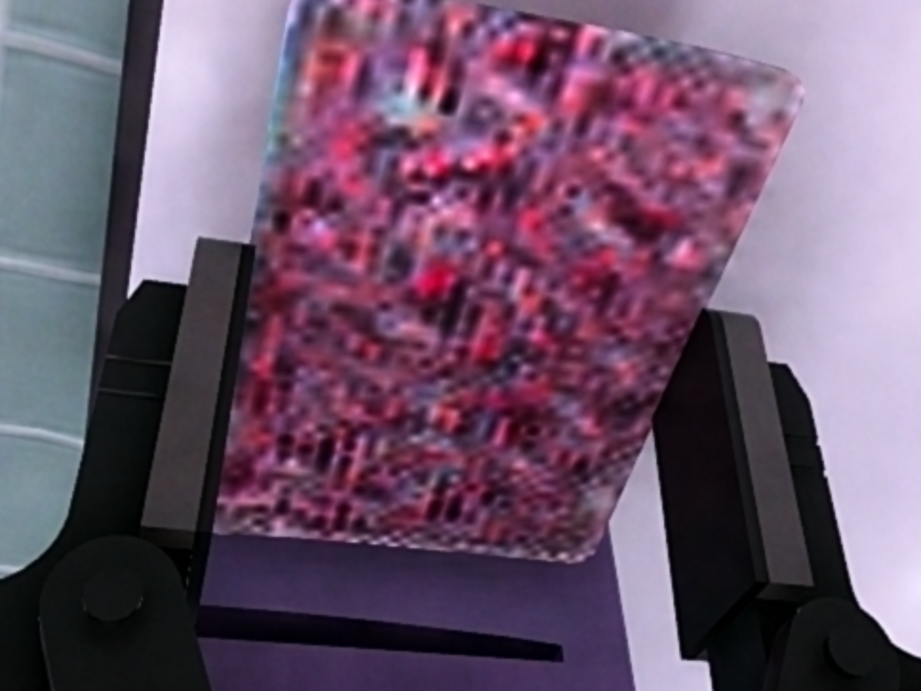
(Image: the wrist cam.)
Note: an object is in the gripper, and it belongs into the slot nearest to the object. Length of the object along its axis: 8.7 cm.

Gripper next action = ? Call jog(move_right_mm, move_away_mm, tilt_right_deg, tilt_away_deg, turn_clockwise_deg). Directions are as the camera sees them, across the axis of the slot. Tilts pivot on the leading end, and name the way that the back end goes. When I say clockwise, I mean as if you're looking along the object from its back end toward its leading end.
jog(0.0, -3.2, 2, -4, 0)
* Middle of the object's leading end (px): (402, 545)
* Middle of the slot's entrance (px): (371, 633)
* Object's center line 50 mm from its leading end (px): (483, 285)
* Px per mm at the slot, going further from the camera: 6.0
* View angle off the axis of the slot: 32 degrees
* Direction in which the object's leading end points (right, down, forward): [-0.25, 0.81, 0.54]
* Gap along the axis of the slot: 18.7 mm
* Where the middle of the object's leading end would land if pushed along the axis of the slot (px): (378, 615)
